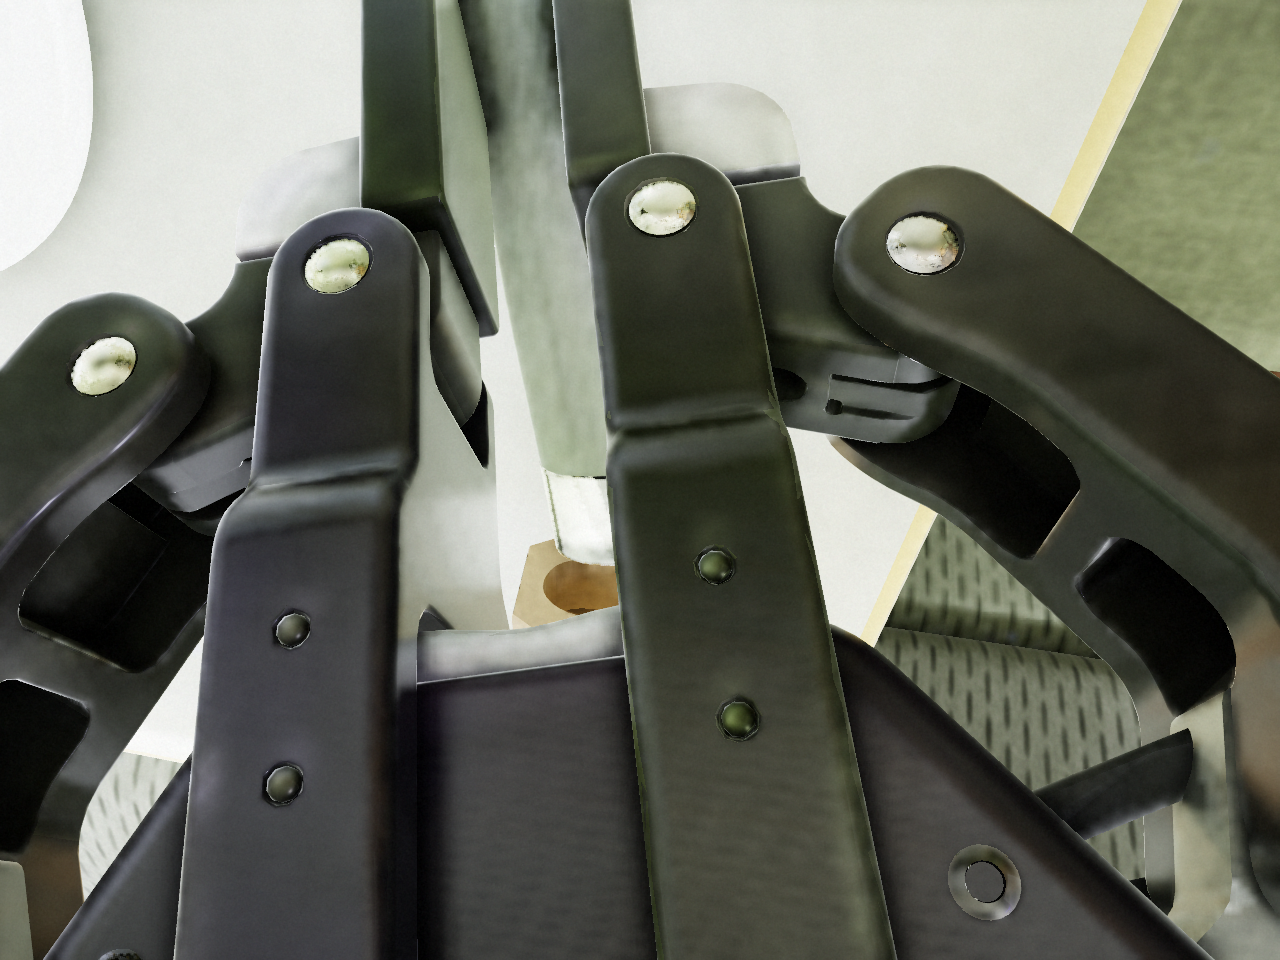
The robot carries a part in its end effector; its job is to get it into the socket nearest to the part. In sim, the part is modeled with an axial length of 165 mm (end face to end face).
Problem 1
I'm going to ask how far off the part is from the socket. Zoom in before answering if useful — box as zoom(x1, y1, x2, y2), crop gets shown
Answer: zoom(380, 90, 940, 650)
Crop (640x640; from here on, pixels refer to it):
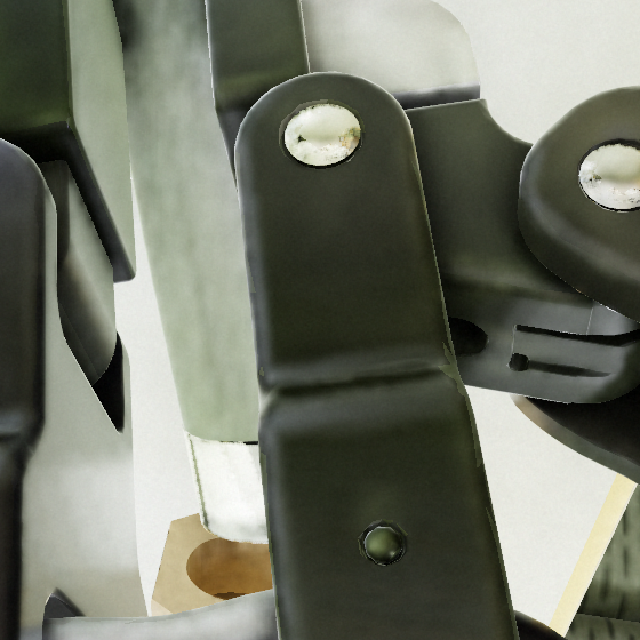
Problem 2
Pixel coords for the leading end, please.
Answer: (262, 525)
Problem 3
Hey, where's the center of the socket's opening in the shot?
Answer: (245, 569)
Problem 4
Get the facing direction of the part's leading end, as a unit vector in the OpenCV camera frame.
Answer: [0.12, 0.81, 0.57]
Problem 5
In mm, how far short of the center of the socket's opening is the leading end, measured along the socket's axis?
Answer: 15.4 mm
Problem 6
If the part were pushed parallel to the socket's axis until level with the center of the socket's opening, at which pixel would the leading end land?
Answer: (259, 590)
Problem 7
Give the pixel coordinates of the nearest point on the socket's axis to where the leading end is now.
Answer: (247, 504)
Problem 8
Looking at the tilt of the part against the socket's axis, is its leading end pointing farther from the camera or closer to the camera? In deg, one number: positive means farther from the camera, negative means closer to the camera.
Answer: -14
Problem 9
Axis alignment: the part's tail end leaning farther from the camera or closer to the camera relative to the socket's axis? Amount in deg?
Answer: 14° farther
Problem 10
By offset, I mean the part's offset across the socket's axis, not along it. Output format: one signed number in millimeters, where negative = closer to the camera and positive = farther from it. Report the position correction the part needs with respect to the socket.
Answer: 3.4
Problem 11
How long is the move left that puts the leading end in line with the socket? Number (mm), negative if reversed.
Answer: 2.1
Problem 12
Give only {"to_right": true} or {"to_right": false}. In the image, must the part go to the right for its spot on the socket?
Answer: {"to_right": false}
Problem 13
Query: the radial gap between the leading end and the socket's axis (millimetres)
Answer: 4.0
